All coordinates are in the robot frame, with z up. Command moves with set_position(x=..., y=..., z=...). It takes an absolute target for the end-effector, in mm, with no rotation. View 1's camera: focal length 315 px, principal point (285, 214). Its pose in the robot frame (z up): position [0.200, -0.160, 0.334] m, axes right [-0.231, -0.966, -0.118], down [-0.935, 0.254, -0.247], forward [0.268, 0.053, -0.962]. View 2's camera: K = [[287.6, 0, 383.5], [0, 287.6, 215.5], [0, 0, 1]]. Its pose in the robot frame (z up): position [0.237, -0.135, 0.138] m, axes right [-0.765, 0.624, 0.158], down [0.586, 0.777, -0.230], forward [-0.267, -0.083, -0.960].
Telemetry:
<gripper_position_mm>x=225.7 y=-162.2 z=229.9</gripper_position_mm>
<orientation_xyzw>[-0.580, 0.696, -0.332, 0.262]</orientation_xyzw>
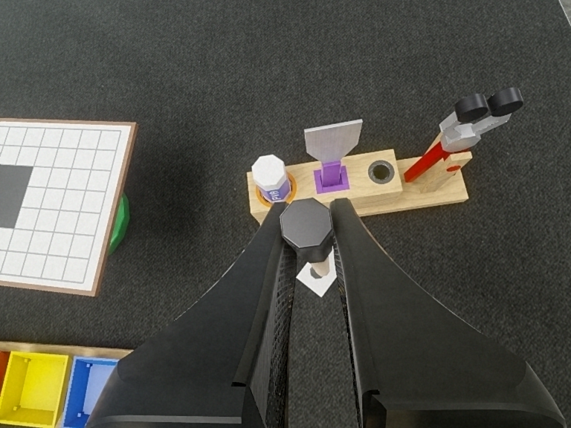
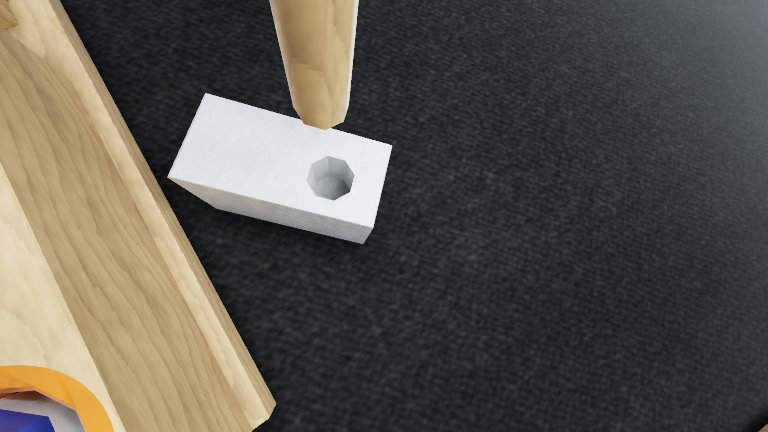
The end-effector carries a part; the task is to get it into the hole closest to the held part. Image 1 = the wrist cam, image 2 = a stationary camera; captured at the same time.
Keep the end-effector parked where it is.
set_position(x=225.7, y=-162.2, z=229.9)

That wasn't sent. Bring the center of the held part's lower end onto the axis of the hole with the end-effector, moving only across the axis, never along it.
set_position(x=227.5, y=-157.7, z=229.9)
